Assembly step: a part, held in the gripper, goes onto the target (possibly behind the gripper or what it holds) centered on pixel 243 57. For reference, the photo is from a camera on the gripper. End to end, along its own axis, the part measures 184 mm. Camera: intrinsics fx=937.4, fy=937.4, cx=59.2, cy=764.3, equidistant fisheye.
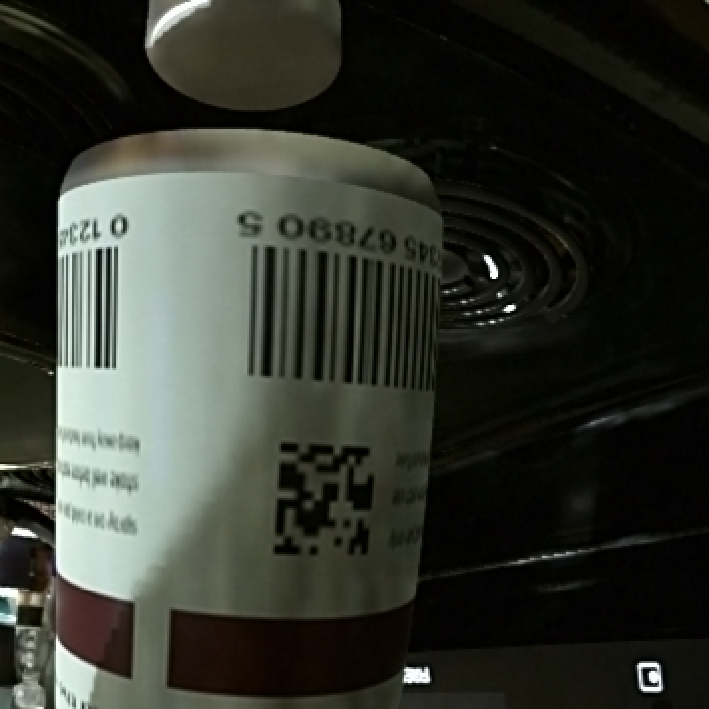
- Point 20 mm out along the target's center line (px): (238, 171)

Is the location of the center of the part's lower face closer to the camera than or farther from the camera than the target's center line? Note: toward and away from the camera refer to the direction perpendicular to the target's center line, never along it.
Farther

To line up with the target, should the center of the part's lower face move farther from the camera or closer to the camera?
Closer

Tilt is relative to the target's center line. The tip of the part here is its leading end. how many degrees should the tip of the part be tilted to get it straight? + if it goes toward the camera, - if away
-23°

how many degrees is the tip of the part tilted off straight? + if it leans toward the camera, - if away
+23°
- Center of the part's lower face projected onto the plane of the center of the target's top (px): (253, 107)

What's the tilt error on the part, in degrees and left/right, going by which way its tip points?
2° left

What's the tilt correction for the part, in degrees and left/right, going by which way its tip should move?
2° right
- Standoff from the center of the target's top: 12 mm
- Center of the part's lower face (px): (251, 169)
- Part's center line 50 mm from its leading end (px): (240, 511)
